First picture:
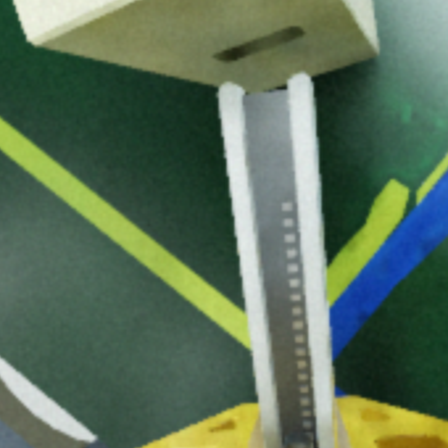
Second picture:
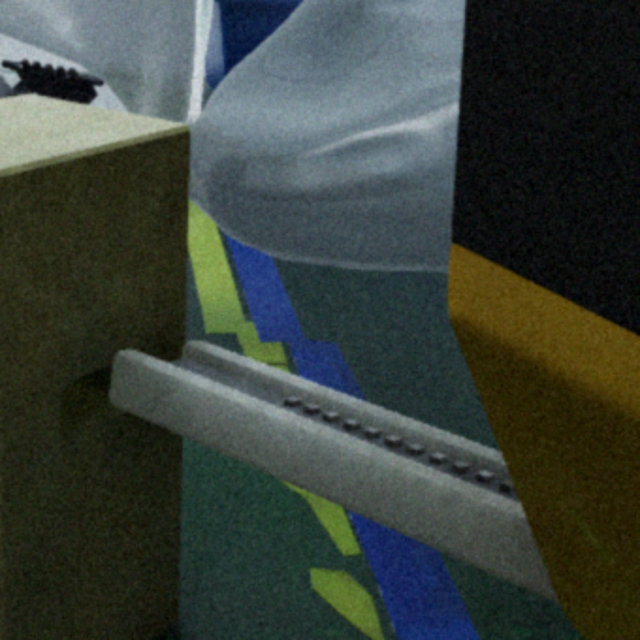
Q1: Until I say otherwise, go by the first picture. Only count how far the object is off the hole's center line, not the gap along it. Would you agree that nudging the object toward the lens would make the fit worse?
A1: Yes

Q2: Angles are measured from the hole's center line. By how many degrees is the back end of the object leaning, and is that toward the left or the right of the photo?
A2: 7.1°, toward the left.

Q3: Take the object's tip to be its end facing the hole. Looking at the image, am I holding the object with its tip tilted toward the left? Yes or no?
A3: No
